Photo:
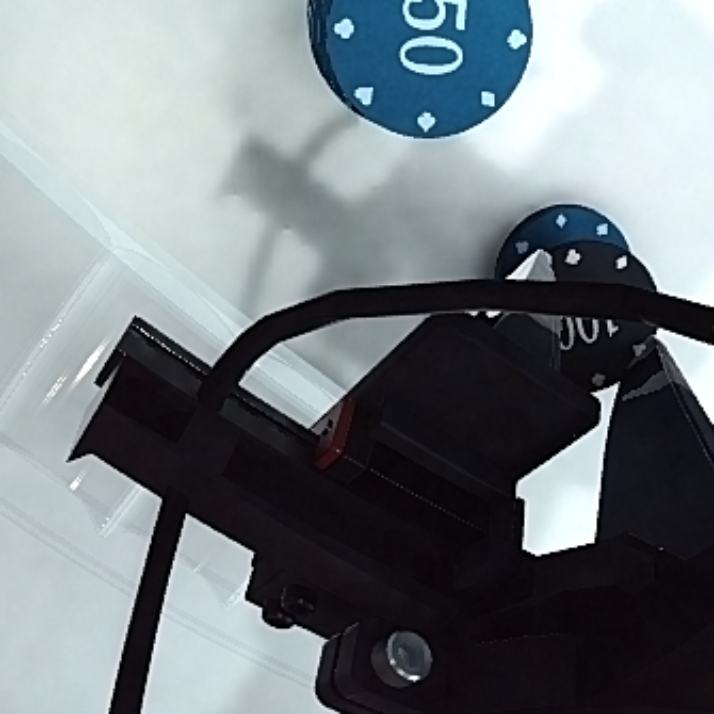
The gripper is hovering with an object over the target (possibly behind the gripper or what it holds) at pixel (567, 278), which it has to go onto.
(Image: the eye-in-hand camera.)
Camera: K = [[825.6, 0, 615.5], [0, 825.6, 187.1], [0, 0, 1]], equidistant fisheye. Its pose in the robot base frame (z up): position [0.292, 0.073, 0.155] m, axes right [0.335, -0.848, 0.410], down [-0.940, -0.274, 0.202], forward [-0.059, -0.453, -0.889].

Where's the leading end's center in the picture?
(582, 316)
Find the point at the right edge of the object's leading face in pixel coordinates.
(655, 306)
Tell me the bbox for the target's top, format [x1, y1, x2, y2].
[498, 208, 633, 345]
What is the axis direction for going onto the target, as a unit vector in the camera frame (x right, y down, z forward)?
[-0.41, -0.20, 0.89]
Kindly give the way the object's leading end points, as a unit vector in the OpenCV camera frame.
[-0.34, -0.16, 0.93]
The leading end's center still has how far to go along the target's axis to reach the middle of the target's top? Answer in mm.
23.0 mm
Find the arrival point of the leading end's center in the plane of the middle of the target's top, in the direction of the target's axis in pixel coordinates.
(549, 287)
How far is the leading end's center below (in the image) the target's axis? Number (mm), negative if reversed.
1.8
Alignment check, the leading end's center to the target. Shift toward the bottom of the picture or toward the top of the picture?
Up
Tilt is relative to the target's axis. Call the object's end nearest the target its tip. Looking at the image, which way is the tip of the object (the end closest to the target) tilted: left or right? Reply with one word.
right
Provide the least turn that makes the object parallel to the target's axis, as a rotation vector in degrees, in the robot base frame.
[5, -1, 0]
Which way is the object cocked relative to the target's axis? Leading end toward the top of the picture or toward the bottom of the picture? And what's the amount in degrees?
3 degrees down
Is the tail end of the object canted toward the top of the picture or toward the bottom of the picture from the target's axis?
Up
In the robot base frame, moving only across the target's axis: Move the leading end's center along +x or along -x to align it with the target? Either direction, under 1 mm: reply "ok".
+x
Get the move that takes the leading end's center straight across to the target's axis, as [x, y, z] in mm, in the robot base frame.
[3.5, -4.1, 0.0]
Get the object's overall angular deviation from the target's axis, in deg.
5
